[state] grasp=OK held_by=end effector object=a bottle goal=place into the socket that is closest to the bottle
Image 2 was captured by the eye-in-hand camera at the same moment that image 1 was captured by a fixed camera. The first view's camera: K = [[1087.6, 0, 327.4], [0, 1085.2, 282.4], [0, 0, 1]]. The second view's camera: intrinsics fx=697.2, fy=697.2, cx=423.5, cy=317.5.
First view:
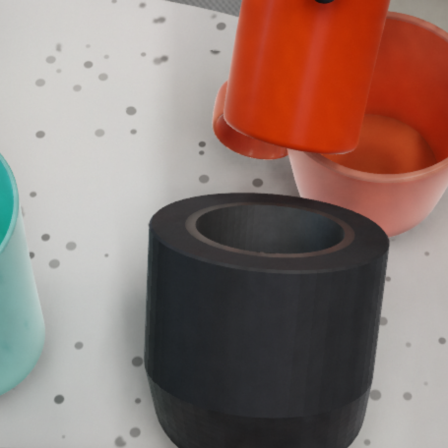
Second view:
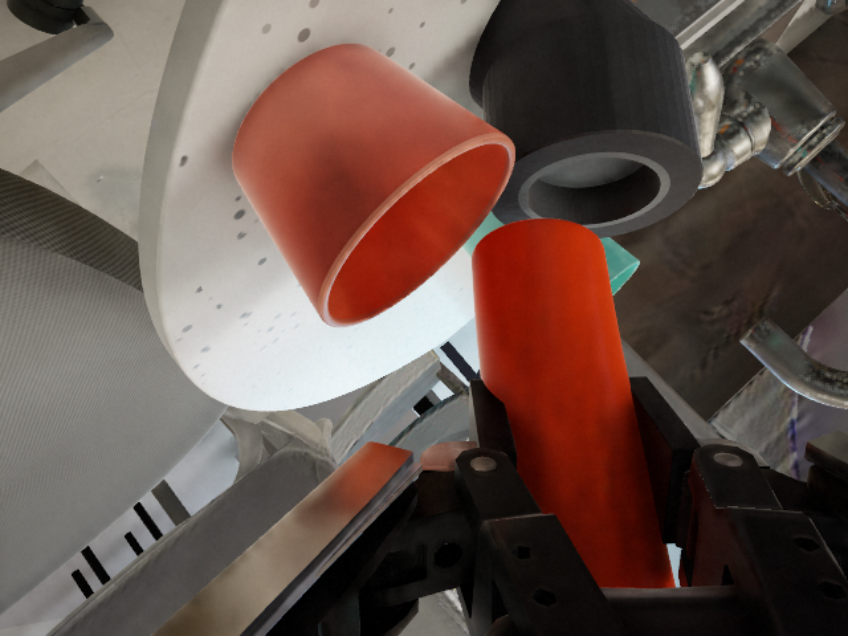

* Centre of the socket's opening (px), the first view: (270, 227)
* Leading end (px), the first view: (289, 134)
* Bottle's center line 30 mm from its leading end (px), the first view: (316, 13)
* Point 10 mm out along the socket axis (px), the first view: (273, 187)
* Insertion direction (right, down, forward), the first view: [-0.10, 0.93, 0.36]
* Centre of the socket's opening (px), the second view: (592, 194)
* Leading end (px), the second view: (536, 253)
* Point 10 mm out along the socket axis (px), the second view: (595, 226)
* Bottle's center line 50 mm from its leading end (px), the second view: (550, 438)
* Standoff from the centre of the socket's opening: 19 mm
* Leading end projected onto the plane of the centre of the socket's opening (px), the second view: (532, 190)
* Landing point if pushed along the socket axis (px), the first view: (283, 207)
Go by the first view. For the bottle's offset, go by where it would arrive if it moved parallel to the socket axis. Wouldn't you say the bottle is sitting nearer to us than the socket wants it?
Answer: No
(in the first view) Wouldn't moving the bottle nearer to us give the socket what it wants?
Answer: Yes
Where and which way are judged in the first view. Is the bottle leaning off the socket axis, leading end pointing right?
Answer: No
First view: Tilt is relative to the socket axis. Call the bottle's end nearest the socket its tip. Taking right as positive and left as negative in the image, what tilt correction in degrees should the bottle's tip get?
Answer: 7.7°
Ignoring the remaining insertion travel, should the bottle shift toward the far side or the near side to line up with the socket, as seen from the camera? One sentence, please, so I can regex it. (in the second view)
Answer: It should shift toward the far side.
